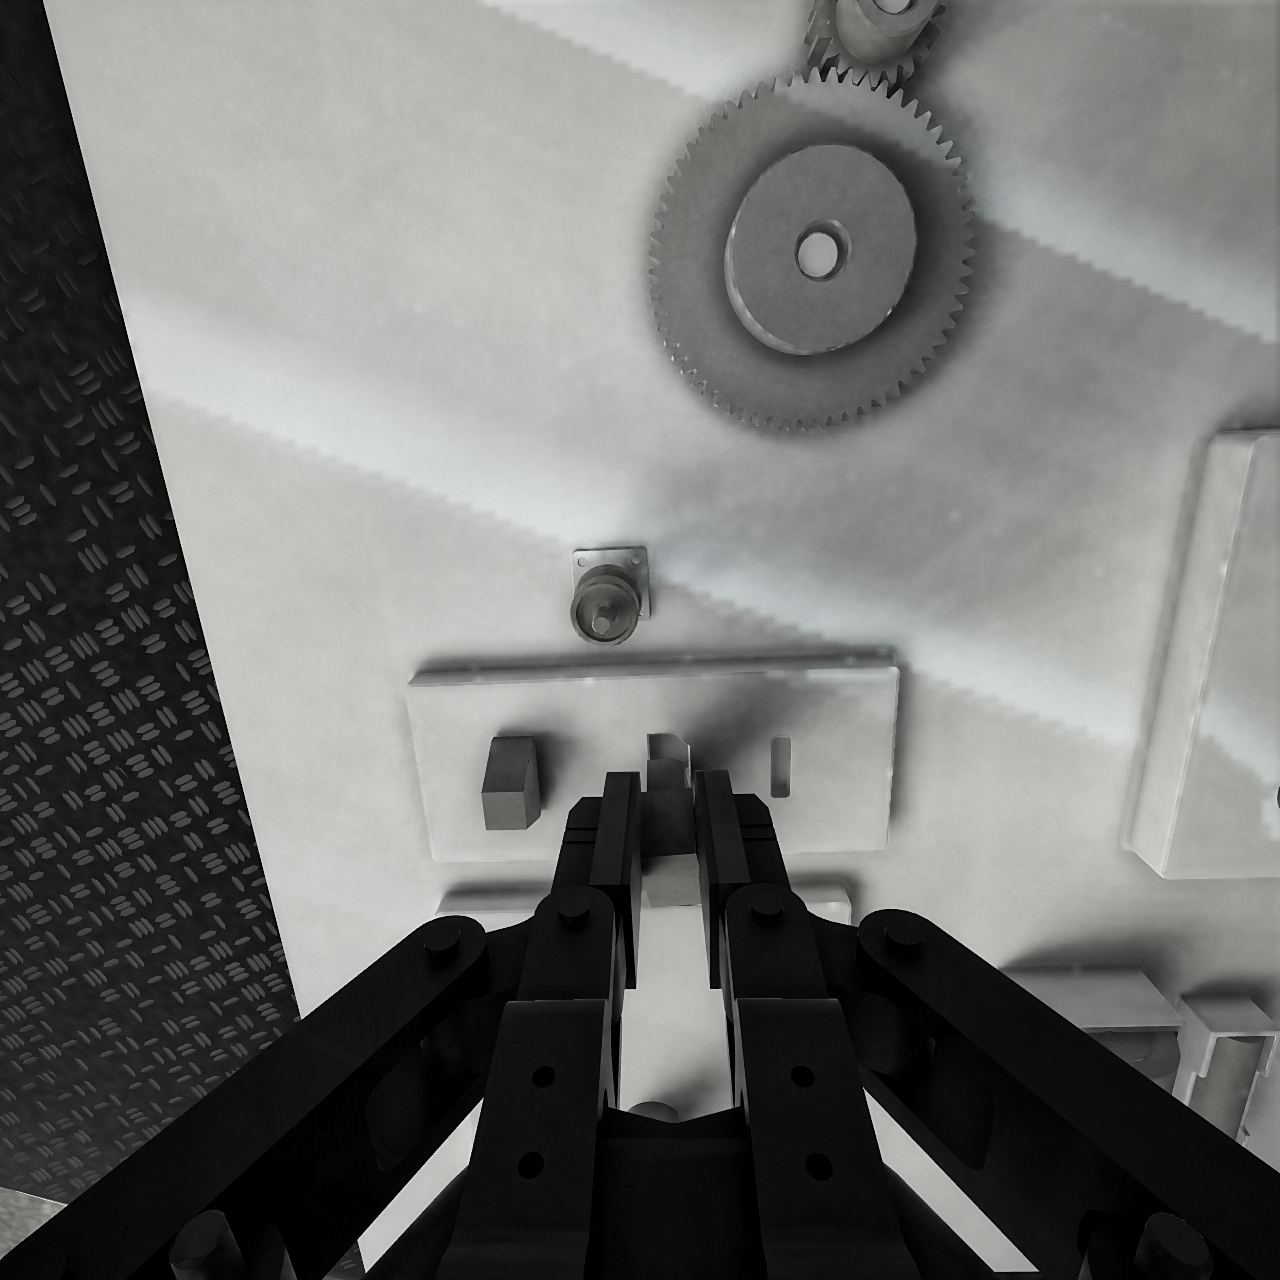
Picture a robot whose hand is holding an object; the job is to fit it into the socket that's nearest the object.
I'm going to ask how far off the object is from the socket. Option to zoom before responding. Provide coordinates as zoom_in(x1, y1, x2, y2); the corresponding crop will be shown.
zoom_in(570, 700, 810, 940)
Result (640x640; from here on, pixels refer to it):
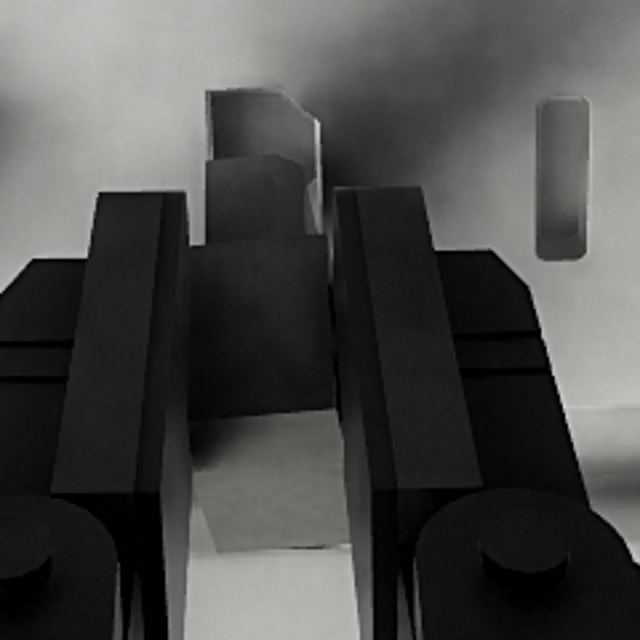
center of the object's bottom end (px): (266, 213)
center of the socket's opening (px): (265, 181)
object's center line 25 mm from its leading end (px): (273, 475)
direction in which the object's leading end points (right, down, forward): [0.01, -0.68, 0.73]
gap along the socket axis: 6 mm
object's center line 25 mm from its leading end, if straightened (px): (272, 378)
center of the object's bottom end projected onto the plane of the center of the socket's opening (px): (264, 179)
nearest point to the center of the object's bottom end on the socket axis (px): (266, 215)

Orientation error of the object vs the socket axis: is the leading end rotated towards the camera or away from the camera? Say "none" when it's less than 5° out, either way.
towards

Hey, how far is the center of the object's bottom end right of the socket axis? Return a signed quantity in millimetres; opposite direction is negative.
0
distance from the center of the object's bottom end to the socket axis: 0 mm
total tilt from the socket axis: 25°
